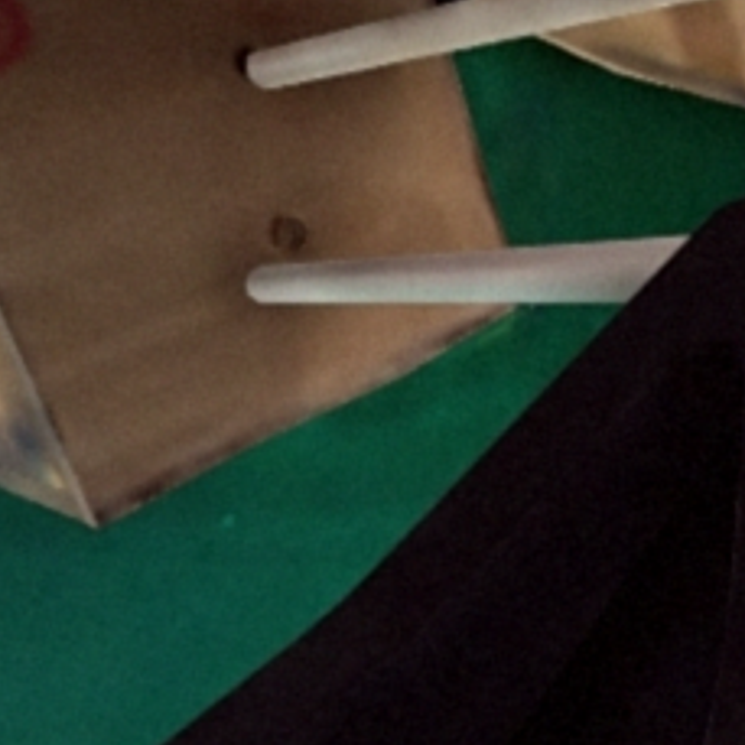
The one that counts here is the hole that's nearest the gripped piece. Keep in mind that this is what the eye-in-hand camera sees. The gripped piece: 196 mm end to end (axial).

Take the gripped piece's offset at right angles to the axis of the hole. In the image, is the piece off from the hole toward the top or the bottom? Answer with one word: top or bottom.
bottom
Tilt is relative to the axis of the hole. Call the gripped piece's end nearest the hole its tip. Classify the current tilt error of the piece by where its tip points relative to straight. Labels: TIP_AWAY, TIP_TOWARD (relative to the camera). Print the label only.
TIP_AWAY
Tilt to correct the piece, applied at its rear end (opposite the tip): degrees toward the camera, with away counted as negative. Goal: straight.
-5°
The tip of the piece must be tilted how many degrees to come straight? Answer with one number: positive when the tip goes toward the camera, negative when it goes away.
+5°
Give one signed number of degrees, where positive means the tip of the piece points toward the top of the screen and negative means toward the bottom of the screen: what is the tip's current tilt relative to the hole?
-2
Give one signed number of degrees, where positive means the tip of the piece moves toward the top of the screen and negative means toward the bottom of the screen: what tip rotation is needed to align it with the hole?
2
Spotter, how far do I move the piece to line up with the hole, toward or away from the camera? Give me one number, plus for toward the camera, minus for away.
-5 mm
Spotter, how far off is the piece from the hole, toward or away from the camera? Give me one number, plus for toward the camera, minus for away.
+5 mm
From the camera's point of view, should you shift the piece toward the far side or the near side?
The far side
